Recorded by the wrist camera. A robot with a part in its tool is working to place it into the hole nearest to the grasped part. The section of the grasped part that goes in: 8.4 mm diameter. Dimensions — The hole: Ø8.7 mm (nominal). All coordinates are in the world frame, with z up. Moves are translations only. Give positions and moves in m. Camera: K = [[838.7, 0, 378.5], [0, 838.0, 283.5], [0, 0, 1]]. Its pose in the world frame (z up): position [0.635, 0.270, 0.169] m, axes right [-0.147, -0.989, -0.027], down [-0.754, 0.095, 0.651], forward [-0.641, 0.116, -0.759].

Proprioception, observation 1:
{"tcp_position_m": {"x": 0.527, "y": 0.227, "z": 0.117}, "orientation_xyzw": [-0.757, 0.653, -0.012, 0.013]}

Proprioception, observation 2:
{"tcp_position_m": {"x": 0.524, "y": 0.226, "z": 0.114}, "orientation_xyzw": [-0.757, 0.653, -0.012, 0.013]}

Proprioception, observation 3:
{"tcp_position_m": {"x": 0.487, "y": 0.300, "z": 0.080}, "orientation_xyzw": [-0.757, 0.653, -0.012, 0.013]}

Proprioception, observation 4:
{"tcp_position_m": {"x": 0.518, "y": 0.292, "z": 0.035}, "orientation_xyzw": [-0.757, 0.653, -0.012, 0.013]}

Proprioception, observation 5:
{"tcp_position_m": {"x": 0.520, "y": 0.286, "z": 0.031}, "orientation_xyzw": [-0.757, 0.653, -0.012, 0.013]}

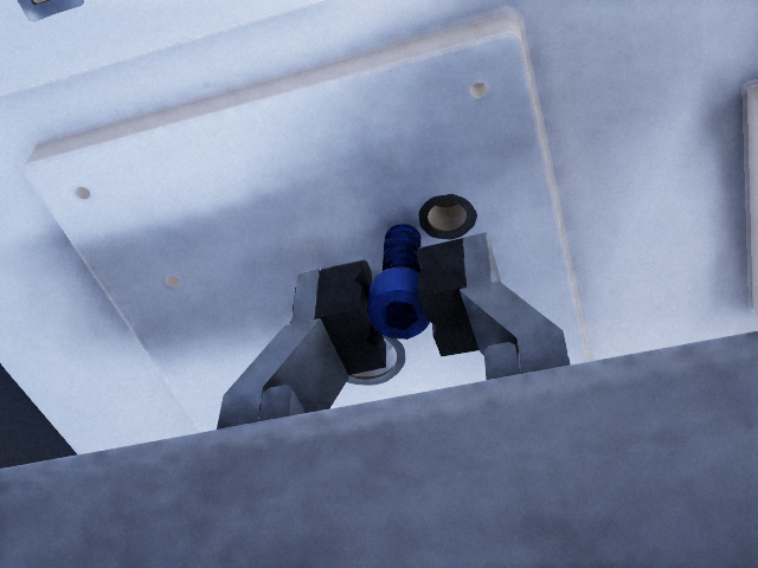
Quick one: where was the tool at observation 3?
{"x": 0.487, "y": 0.300, "z": 0.080}

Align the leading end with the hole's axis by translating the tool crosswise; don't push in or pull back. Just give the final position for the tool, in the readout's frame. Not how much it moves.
{"x": 0.522, "y": 0.276, "z": 0.031}
